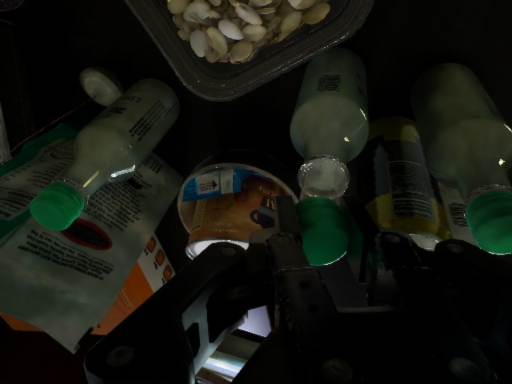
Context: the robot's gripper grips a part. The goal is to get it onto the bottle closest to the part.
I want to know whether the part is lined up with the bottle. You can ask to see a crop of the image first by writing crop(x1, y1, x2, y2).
crop(290, 170, 390, 270)
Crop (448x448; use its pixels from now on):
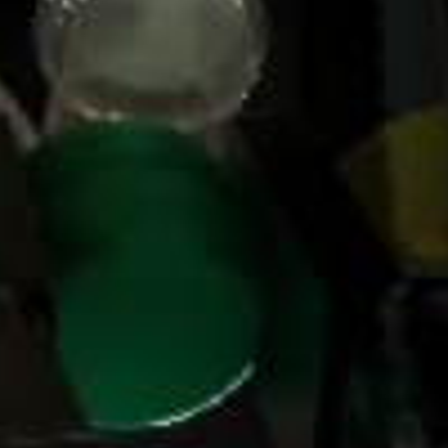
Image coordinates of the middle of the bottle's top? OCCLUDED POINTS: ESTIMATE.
(139, 128)
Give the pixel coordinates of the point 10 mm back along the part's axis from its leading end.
(124, 281)
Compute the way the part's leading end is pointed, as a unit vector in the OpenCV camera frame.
[-0.03, -0.56, 0.83]
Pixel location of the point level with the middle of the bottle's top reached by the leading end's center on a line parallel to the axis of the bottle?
(120, 132)
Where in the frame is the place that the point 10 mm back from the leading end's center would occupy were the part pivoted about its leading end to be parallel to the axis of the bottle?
(100, 285)
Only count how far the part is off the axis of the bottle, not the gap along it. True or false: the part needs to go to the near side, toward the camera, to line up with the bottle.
True
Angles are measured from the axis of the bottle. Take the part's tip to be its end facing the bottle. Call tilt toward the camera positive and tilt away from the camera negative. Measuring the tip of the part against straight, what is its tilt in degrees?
-4°
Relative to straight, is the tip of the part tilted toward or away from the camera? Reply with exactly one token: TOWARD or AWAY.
AWAY
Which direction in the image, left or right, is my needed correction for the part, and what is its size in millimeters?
Right, 2.0 mm
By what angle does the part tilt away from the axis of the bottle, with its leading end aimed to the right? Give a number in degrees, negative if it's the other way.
-13
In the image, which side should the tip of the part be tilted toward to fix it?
Right
